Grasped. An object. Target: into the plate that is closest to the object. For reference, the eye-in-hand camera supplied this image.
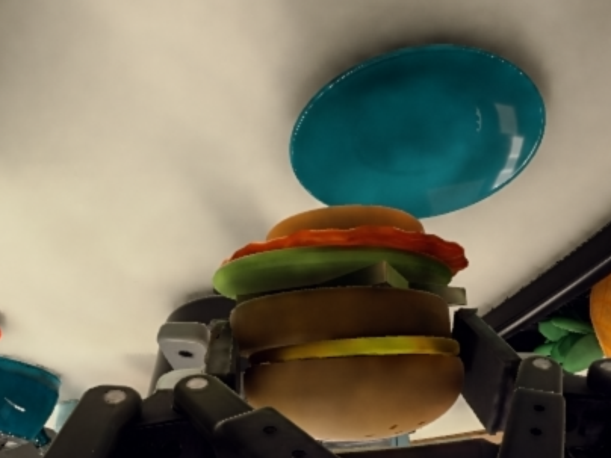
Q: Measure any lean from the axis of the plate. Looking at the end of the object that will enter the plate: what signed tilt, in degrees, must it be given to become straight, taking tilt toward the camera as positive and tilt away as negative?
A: -12°
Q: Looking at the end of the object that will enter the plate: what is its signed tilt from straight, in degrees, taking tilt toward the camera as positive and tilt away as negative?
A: 12°
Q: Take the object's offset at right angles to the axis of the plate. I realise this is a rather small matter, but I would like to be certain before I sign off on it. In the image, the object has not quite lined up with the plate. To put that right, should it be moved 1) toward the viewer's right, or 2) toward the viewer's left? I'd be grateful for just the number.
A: 1
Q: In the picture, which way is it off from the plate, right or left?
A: left
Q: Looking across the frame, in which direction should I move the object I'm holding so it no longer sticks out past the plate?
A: To the right.
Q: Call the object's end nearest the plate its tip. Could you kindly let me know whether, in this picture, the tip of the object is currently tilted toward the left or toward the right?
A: The tip is tilted toward the right.
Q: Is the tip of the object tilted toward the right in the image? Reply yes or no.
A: yes
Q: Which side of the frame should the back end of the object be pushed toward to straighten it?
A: Right
